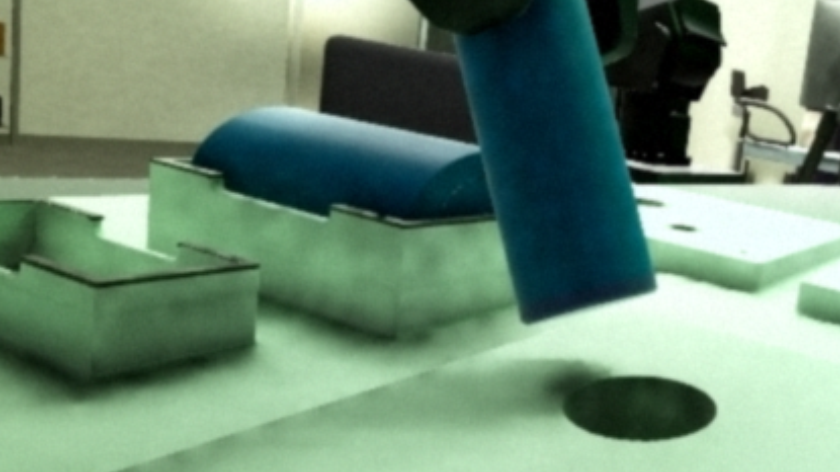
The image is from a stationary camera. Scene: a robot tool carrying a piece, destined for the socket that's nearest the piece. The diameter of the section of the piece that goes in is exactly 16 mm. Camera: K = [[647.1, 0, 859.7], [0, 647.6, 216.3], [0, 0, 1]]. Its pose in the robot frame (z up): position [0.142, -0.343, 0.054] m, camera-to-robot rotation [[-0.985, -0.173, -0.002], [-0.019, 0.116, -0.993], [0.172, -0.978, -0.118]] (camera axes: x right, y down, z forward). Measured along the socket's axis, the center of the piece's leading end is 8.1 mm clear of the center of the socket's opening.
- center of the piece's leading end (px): (593, 308)
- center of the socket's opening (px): (642, 404)
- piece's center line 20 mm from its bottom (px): (556, 154)
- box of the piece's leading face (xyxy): [522, 291, 659, 326]
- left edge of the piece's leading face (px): (522, 326)
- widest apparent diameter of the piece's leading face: 141 px
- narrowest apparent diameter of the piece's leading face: 5 px
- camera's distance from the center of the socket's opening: 8.2 cm
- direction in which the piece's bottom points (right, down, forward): [0.26, 0.96, -0.07]
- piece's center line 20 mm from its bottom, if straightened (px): (613, 148)
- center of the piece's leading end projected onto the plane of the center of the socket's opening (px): (585, 370)
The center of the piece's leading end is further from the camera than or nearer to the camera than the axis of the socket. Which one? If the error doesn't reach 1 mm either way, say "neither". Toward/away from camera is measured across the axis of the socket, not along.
further
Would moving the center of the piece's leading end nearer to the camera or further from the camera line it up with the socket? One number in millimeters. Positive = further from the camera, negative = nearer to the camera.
-9.2
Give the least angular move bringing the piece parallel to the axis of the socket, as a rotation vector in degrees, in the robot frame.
[-10, -25, 0]
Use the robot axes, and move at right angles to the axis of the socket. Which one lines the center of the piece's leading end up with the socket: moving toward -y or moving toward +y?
+y
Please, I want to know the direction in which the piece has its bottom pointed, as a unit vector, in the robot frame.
[-0.42, 0.17, -0.89]
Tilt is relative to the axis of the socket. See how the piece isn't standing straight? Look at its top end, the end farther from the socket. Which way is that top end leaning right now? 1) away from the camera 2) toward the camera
1
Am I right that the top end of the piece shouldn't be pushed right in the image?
No
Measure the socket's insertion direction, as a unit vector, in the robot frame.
[0.00, 0.00, -1.00]
